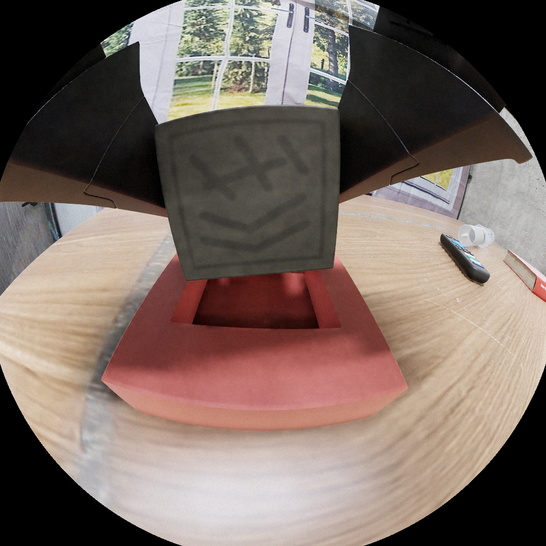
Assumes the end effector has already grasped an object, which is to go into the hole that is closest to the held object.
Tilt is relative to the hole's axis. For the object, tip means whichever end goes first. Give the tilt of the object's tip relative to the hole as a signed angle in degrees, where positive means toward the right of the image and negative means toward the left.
+7.3°

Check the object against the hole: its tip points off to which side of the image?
Right

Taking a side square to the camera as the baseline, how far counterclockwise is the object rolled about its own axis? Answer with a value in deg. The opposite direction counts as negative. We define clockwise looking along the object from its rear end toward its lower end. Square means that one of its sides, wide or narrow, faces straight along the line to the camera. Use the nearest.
-1.4

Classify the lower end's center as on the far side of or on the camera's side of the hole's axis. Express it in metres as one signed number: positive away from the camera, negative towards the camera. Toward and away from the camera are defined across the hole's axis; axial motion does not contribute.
0.0113

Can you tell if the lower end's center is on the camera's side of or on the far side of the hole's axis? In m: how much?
far side, 0.0113 m

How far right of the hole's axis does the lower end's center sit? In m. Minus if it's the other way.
-0.0005

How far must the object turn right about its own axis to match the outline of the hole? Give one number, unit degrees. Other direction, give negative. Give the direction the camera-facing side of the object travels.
-2.2

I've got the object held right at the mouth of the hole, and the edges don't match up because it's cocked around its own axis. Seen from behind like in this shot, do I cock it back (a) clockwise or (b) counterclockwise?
a

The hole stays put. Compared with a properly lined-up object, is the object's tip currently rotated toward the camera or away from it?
The tip is rotated 1.5° toward the camera.
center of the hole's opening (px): (257,273)
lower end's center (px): (257,243)
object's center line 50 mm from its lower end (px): (248,129)
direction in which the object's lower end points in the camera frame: [0.05, 0.85, 0.53]
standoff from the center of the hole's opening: 0.0093 m
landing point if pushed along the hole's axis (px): (256,260)
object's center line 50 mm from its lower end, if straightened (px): (264,128)
